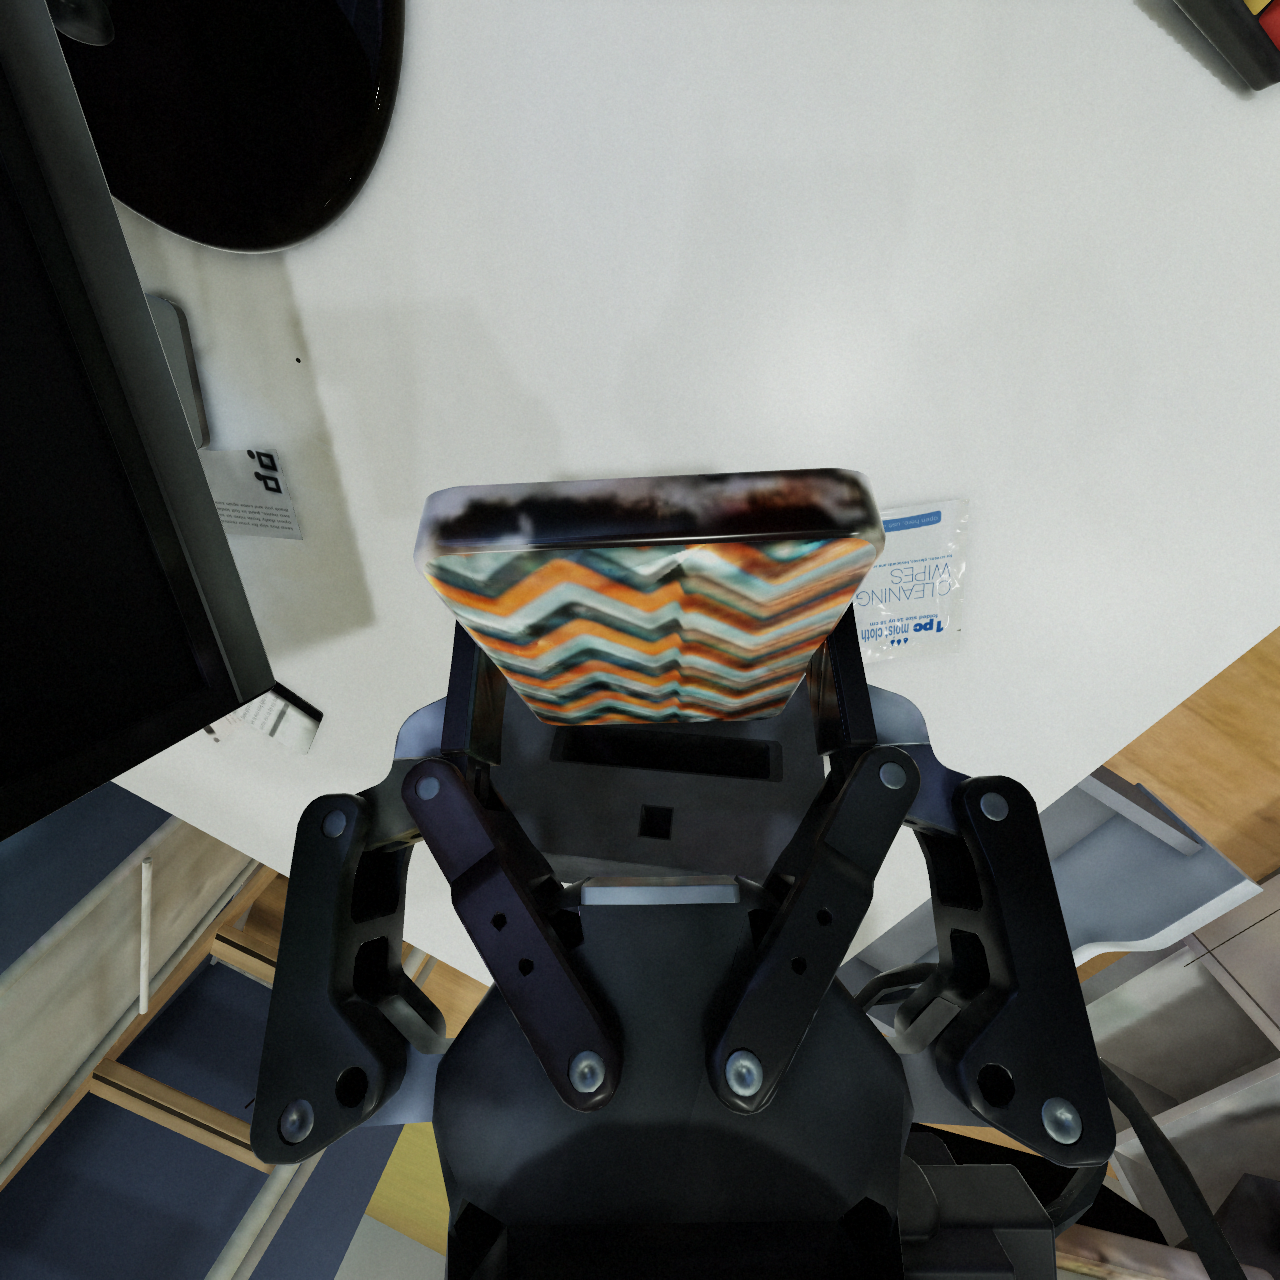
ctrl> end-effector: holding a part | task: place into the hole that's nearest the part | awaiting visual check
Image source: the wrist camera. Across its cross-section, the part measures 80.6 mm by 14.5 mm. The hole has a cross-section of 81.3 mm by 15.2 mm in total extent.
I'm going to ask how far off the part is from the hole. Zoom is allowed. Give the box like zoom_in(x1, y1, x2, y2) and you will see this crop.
zoom_in(310, 290, 970, 950)
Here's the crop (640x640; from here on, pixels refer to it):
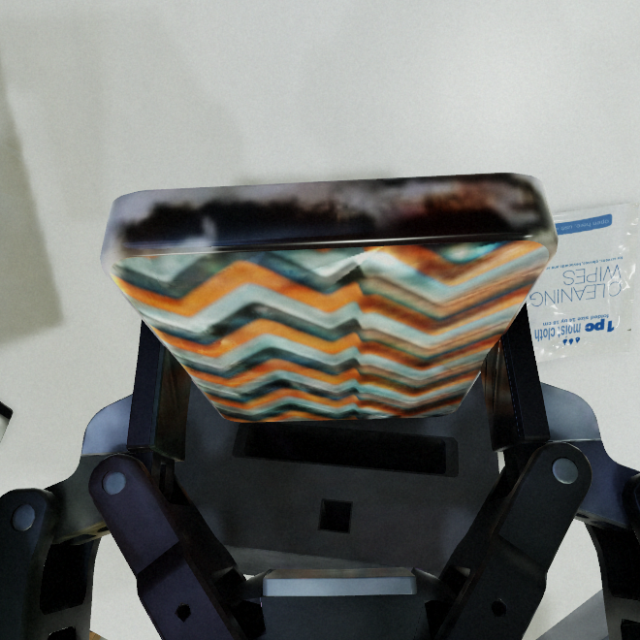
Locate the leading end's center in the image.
(338, 401)
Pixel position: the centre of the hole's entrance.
(343, 447)
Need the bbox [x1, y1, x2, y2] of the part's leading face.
[233, 379, 446, 423]
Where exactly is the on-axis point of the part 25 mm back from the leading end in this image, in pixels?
(336, 376)
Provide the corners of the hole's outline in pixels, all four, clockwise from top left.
(250, 422), (445, 438), (446, 474), (242, 455)
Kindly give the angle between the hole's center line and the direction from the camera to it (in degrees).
25
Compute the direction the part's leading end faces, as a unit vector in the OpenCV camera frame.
[0.06, 0.42, 0.90]
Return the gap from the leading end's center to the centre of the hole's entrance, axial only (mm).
33
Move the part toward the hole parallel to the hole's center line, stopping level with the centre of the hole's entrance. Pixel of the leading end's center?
(342, 441)
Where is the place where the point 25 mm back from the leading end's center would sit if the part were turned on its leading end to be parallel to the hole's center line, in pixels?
(333, 361)
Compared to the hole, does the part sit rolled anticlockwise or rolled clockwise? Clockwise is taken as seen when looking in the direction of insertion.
Anticlockwise
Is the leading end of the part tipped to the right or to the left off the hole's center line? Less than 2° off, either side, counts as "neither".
neither
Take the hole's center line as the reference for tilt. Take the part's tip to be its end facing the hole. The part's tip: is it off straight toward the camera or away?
Away, by 12°.
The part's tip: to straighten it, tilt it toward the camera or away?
Toward, by 12°.
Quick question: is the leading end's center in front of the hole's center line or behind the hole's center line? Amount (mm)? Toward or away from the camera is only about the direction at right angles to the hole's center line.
2 mm behind
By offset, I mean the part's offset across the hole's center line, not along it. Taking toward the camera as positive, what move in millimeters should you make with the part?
2 mm
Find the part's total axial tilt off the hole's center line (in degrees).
12
